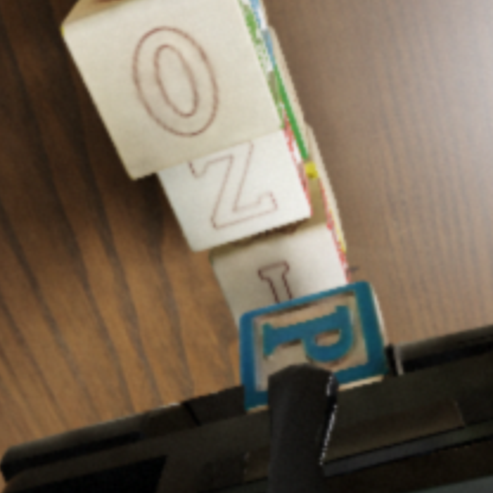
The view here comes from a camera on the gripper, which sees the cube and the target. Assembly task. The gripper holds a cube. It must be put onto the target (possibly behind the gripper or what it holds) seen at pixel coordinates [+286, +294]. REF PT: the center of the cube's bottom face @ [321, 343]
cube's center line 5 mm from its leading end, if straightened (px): [323, 356]
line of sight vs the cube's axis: 43 deg
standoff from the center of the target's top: 19.7 mm

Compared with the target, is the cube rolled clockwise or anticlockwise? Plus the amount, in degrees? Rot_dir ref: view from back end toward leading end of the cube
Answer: 0 deg
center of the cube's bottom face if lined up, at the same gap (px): [290, 339]
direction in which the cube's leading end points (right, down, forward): [-0.07, -0.63, 0.77]

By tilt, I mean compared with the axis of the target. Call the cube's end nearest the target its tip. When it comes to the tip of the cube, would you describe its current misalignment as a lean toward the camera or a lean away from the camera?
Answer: Toward

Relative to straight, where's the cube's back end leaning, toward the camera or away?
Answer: It's leaning away from the camera.

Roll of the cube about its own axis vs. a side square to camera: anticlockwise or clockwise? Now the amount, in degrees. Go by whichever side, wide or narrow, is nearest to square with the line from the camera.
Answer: 10 deg anticlockwise

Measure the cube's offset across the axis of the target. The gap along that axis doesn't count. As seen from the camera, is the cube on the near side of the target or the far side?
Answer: far

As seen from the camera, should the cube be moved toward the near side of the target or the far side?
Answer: near
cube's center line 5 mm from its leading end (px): [323, 358]
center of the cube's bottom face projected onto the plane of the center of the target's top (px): [315, 297]
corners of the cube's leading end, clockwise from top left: [238, 312], [368, 277], [398, 371], [279, 402]
